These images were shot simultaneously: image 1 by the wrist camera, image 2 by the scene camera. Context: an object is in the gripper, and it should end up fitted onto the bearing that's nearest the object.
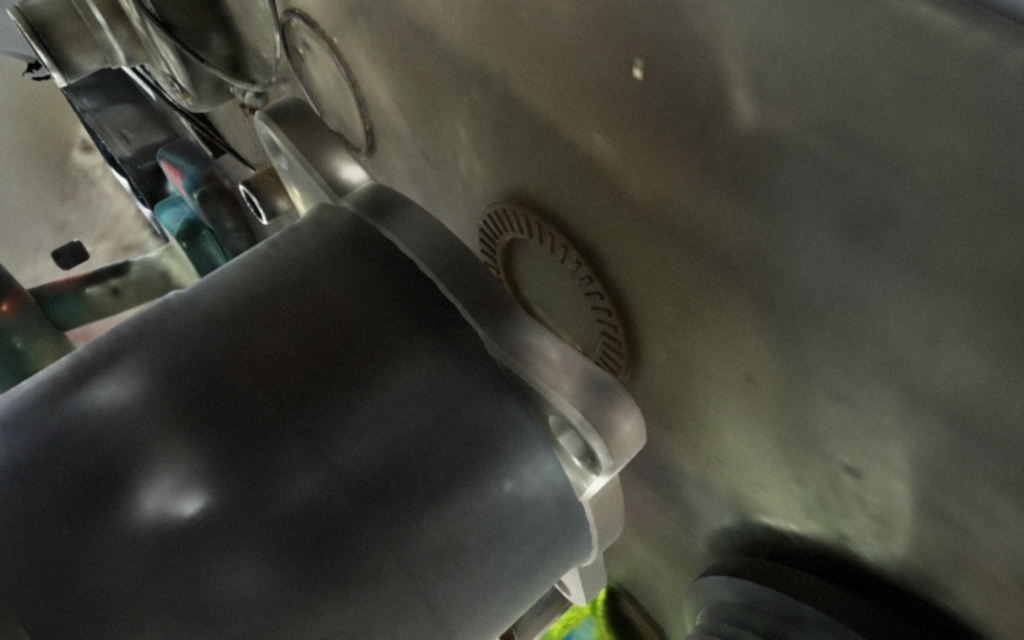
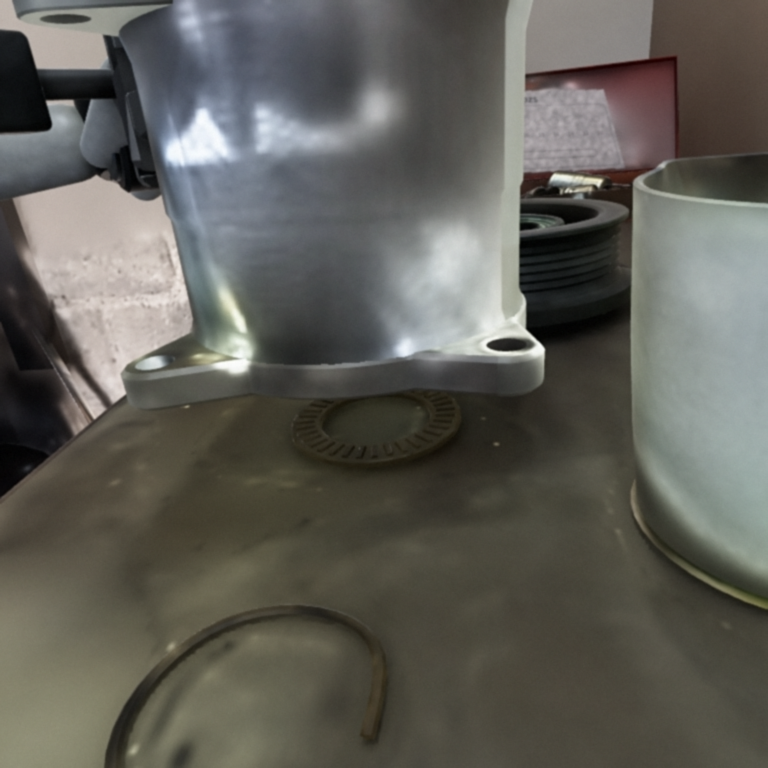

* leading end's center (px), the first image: [463, 361]
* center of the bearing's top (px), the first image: [544, 301]
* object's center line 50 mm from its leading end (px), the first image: [311, 476]
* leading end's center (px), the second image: [359, 334]
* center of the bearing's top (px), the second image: [375, 413]
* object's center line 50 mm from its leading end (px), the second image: [344, 193]
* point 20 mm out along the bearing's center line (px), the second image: [369, 366]
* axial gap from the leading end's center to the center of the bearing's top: 32.2 mm
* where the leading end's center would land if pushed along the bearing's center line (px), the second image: [369, 412]
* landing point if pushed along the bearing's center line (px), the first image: [548, 299]
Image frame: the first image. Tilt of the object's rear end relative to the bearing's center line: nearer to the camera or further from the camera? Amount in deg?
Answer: 0°
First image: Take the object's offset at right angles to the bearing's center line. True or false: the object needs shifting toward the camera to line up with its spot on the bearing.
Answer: False
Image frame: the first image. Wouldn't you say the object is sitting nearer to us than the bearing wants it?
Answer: Yes
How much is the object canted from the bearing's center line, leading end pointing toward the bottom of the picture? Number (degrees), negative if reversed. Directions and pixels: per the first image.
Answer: -1
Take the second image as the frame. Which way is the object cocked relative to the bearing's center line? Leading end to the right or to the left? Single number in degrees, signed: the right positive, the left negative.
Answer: -1
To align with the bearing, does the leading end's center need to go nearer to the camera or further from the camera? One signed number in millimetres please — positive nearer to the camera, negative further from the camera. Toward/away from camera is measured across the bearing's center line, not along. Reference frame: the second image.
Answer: 2.1
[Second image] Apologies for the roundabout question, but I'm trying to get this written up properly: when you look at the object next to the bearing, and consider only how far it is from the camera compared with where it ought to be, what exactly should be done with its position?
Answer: Move it closer to the camera
